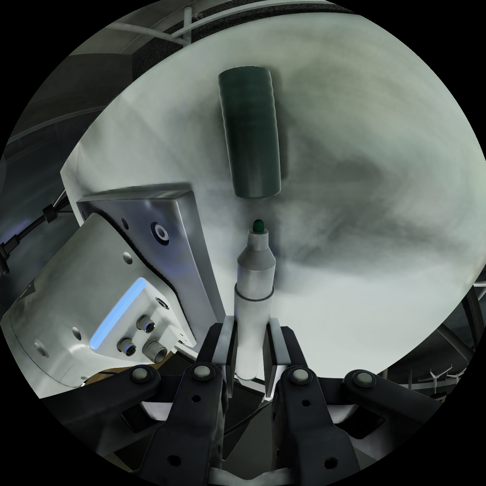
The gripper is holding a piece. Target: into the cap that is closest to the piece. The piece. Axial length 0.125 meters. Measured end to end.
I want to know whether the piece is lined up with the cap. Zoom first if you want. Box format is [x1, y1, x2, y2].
[210, 180, 340, 310]
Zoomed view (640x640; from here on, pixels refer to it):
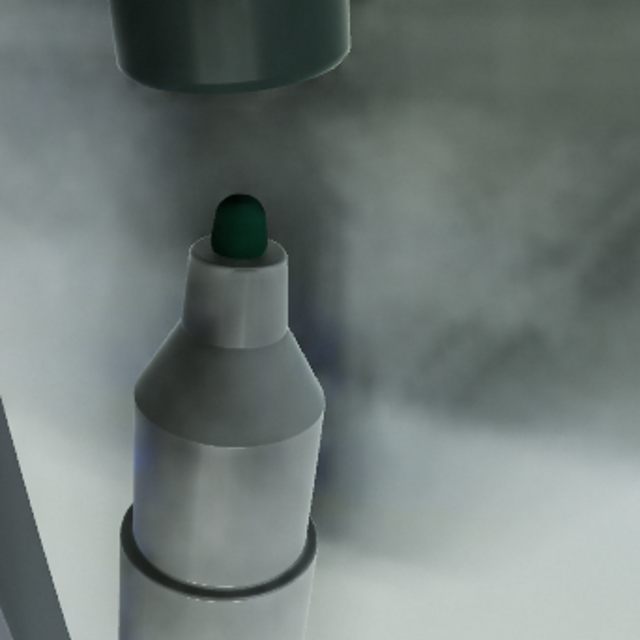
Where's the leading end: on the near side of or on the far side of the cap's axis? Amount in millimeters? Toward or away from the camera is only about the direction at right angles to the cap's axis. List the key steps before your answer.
Leading end at (241, 196), cap at (233, 54)
Gap along the axis ≈ 8.2 mm
Pushed straight in, it lands at (232, 86)
Its miss has a component of 31.6 px to the near side
Scale that way ≈ 4.65 px/mm
Offset = 31.6 / 4.65 = 6.8 mm
Answer: 6.8 mm to the near side
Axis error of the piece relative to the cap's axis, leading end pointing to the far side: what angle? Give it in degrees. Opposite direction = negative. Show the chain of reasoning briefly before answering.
Leading end at (241, 196)
30 mm back along its center line: (219, 529)
If it were straight, that would be at (262, 492)
The difference has a component of 38.5 px to the near side
At about 8.31 px/mm, that's 38.5 / 8.31 = 4.6 mm
Its rear end leans asin(4.6 / 30) = 9° that way, so its leading end points to the far side
Answer: 9
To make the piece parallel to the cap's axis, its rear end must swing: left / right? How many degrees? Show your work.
Leading end at (241, 196)
30 mm back along its center line: (219, 529)
If it were straight, that would be at (262, 492)
The difference has a component of 43.6 px left
At about 11.27 px/mm, that's 43.6 / 11.27 = 3.9 mm
Its rear end leans asin(3.9 / 30) = 7° that way, so its leading end points right
Answer: 7° right
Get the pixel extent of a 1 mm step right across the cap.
13.7
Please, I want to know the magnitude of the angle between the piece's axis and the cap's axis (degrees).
12
